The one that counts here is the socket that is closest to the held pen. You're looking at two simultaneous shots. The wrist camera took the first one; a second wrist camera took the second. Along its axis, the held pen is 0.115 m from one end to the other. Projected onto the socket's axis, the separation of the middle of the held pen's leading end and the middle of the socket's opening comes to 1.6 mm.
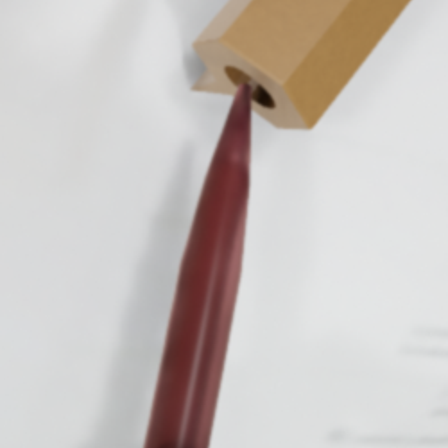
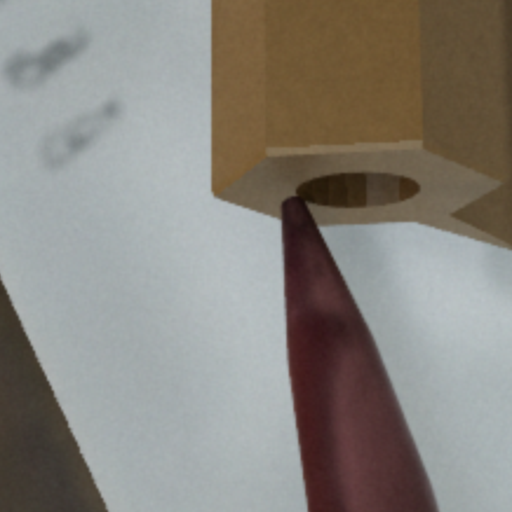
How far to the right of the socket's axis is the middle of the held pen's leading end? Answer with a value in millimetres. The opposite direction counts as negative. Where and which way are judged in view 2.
-5.4

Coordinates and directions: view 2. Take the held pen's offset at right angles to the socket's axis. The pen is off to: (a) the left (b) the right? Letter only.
a

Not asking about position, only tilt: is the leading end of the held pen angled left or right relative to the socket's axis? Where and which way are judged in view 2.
Left

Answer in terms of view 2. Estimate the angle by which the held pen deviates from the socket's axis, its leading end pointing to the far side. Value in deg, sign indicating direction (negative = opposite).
25

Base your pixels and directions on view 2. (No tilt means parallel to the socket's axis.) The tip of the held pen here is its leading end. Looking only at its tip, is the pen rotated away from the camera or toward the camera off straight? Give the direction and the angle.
Away from the camera, 25°

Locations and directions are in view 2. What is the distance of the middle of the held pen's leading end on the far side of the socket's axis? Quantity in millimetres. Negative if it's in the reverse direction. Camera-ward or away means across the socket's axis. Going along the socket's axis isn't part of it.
-2.8

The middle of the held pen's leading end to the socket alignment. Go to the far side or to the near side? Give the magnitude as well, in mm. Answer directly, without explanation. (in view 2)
Far side, 2.8 mm

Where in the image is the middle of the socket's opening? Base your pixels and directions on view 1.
[249, 87]

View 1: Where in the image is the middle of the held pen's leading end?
[245, 82]

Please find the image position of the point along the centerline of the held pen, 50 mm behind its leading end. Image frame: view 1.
[184, 404]

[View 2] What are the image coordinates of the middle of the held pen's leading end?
[291, 200]

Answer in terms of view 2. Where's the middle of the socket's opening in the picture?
[357, 190]

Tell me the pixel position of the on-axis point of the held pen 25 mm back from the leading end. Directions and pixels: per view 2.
[357, 450]

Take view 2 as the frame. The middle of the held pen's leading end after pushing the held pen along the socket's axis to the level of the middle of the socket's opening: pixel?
[291, 181]

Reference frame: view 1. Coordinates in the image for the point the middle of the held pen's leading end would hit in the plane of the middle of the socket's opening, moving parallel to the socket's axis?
[251, 75]

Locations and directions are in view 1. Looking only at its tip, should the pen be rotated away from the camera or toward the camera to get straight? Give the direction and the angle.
Toward the camera, 6°

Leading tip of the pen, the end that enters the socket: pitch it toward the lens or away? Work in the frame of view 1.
Toward the lens
